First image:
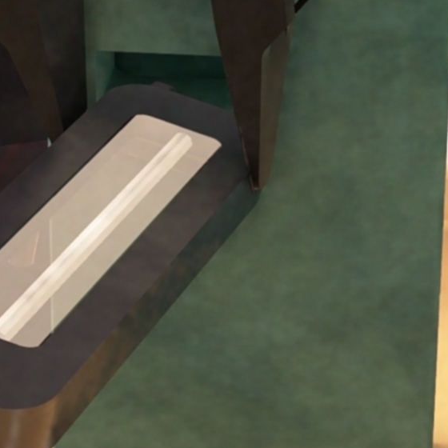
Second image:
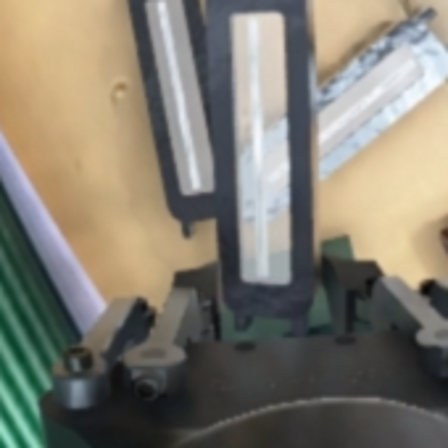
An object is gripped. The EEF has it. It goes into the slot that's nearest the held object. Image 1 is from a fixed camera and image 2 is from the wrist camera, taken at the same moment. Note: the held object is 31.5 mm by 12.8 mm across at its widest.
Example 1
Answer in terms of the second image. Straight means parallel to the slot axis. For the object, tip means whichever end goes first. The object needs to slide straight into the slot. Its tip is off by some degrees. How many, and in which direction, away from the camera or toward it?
2 degrees, away from the camera.

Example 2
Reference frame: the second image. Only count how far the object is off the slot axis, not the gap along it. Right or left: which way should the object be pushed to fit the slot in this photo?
It should be pushed to the right.

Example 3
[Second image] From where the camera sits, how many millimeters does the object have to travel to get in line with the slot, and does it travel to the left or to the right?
5 mm, to the right

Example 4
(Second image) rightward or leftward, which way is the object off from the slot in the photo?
leftward

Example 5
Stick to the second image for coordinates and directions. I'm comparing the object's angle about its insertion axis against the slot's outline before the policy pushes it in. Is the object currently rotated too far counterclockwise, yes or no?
No.

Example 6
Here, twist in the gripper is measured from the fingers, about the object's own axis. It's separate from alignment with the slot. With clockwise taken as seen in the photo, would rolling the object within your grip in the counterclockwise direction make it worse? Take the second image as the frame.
No

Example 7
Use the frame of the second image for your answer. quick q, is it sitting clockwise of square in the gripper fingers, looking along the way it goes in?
yes

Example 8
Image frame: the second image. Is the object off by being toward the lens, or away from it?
Away from the lens, 5 mm.

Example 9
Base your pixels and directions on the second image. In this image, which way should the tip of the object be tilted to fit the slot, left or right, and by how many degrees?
Right, 14 degrees

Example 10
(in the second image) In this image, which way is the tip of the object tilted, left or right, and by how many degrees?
Left, 14 degrees

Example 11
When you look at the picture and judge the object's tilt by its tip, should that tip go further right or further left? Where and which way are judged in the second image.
The tip should go further right.
